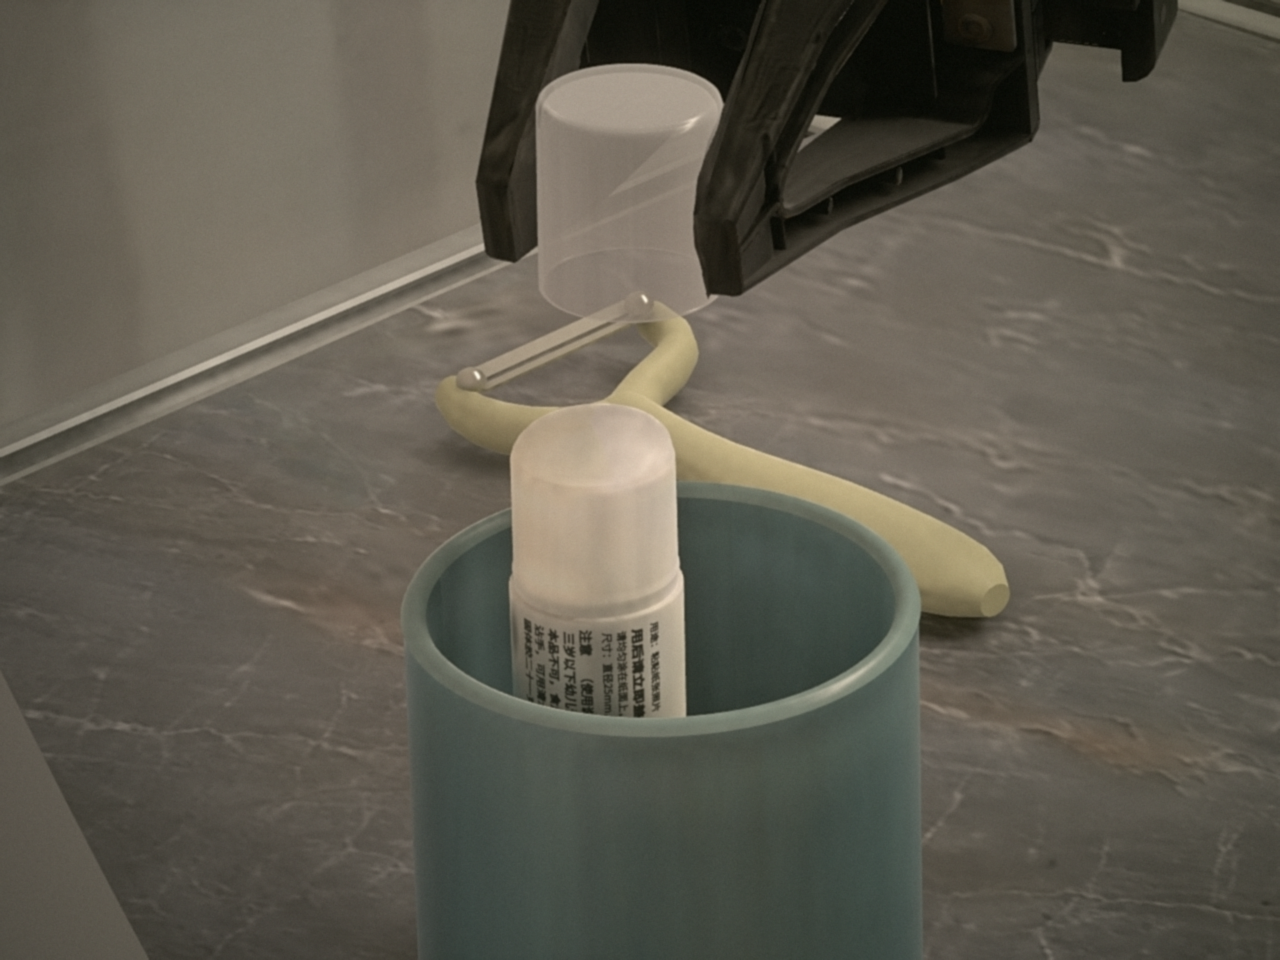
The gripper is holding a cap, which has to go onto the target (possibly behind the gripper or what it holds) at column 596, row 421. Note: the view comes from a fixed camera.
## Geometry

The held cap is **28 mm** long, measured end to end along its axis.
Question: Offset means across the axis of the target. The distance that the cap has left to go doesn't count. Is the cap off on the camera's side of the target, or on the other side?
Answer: the camera's side
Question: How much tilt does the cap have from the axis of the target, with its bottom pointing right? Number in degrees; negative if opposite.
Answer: -1
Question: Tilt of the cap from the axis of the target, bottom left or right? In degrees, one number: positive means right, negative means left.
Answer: -1
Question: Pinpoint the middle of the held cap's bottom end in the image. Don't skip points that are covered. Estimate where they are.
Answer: (631, 284)
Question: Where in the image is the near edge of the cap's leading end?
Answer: (633, 323)
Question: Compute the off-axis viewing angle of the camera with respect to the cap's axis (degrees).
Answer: 66°
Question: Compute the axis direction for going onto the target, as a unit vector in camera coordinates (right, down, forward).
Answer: [0.03, 0.89, 0.46]
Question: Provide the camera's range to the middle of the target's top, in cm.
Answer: 64.6 cm
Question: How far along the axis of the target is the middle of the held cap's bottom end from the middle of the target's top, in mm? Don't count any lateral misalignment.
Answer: 24.1 mm
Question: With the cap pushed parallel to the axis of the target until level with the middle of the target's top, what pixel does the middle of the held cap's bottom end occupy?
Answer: (636, 440)
